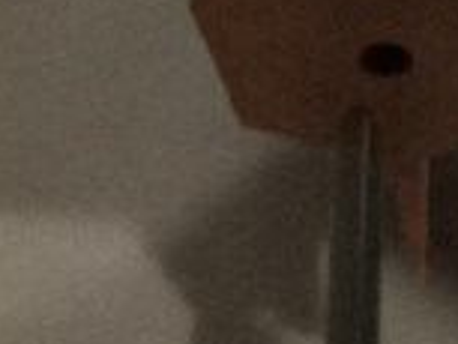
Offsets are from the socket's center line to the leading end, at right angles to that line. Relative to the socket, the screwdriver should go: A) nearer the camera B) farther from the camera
A

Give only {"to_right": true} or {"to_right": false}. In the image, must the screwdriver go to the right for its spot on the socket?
{"to_right": true}

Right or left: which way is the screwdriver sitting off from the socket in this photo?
left
